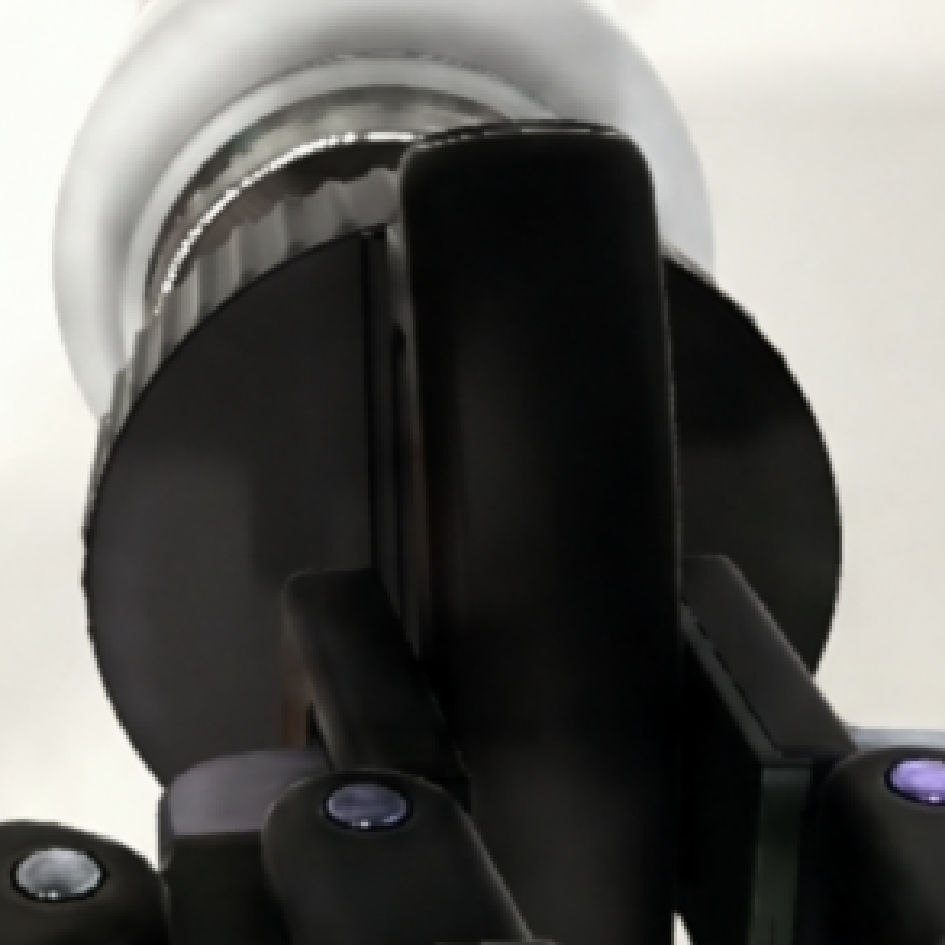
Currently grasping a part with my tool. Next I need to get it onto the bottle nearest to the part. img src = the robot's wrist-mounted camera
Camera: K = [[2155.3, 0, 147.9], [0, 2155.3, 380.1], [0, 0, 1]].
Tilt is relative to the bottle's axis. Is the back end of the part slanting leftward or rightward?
It slants rightward.

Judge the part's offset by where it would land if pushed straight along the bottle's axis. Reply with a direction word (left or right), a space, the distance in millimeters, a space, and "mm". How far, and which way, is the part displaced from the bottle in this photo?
right 3.8 mm

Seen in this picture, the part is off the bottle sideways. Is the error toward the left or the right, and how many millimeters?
Toward the right, 3.8 mm

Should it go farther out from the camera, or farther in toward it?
Farther out from the camera, 1.8 mm.

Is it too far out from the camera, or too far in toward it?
Too far in toward the camera, 1.8 mm.
